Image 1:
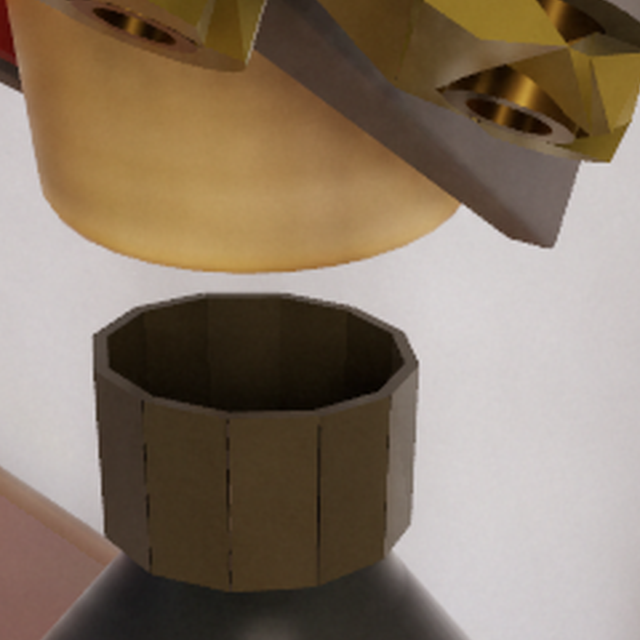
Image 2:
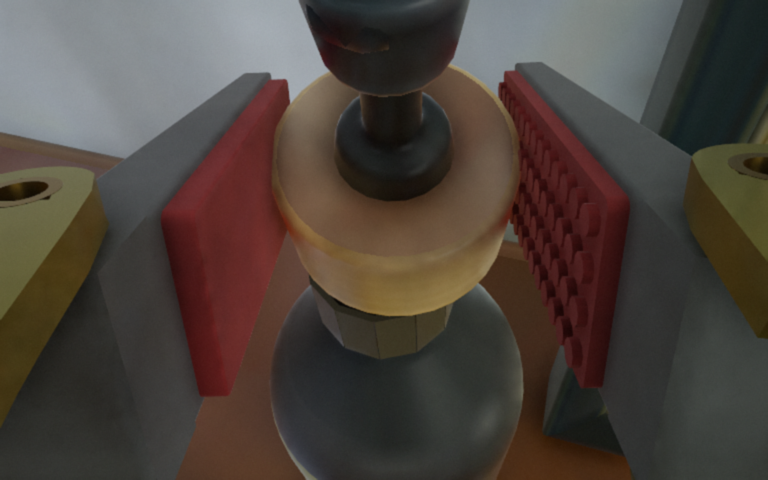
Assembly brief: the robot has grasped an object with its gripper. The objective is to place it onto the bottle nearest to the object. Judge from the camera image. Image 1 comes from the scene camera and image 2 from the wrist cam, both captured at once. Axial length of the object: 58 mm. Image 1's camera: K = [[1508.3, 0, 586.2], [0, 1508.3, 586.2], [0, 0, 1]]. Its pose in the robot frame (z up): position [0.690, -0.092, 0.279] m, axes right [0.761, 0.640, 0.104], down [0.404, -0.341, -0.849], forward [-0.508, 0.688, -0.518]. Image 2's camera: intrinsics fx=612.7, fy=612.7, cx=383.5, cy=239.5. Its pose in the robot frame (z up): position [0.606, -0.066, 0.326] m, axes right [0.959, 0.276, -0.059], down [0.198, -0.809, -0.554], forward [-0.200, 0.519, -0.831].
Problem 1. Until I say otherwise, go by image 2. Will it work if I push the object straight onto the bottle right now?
No. Swing the object's tail end 8 deg away from the camera, pivoting on its bottom. Shift the object 3.9 mm left and 5.2 mm away from the camera. Then slide it straight on.
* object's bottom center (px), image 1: x=263, y=180
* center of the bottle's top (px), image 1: x=256, y=349
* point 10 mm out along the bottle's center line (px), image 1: x=255, y=251
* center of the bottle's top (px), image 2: x=380, y=252
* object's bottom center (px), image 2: x=397, y=218
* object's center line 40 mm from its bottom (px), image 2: x=389, y=64
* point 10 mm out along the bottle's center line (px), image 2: x=377, y=225
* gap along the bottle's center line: 18.8 mm
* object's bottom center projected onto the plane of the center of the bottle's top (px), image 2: x=401, y=272
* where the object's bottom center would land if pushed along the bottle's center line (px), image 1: x=264, y=376
